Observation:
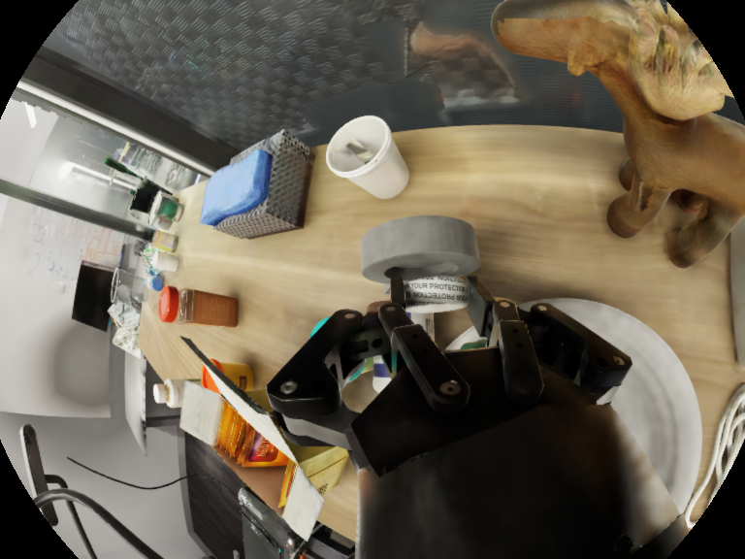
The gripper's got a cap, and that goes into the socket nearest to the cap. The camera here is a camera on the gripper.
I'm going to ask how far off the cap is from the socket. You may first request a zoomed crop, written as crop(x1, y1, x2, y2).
crop(360, 210, 510, 360)
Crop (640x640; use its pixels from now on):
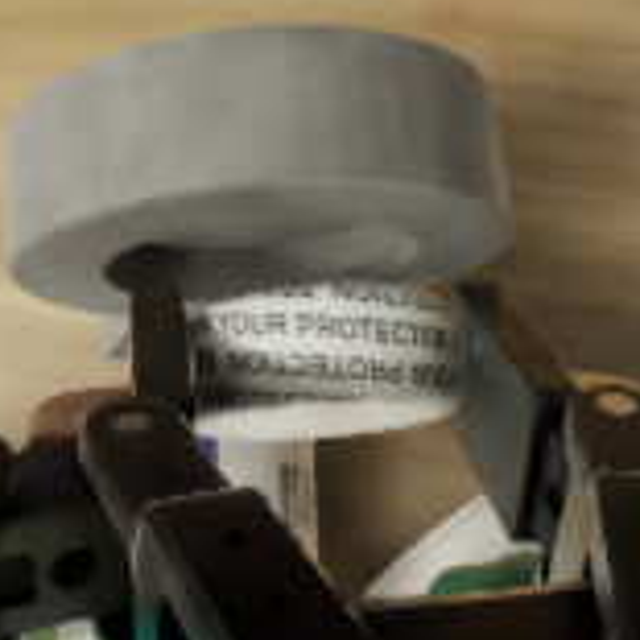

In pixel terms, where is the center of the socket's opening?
(261, 265)

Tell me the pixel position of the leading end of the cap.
(315, 315)

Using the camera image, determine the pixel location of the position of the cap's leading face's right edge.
(449, 304)

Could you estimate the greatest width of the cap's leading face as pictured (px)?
271 px

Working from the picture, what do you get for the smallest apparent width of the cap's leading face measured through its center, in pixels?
62 px

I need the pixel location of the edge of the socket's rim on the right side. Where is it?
(418, 252)

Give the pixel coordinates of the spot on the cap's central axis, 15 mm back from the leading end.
(323, 419)

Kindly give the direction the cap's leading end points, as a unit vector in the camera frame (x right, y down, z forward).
[-0.03, -0.97, 0.25]

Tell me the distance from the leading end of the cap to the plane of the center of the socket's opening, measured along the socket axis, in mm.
7.6 mm

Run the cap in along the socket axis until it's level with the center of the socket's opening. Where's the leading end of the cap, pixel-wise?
(311, 264)
